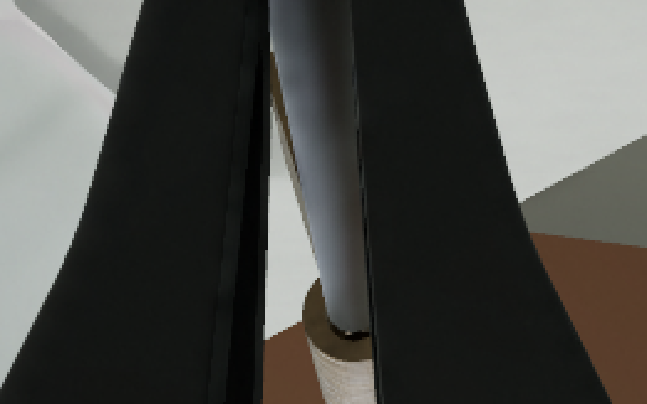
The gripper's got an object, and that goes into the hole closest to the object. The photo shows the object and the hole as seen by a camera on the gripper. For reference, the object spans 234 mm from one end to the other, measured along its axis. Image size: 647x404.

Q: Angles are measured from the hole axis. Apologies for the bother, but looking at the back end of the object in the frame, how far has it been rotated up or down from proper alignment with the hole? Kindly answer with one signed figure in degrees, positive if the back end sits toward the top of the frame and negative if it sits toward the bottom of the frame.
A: -4.7°
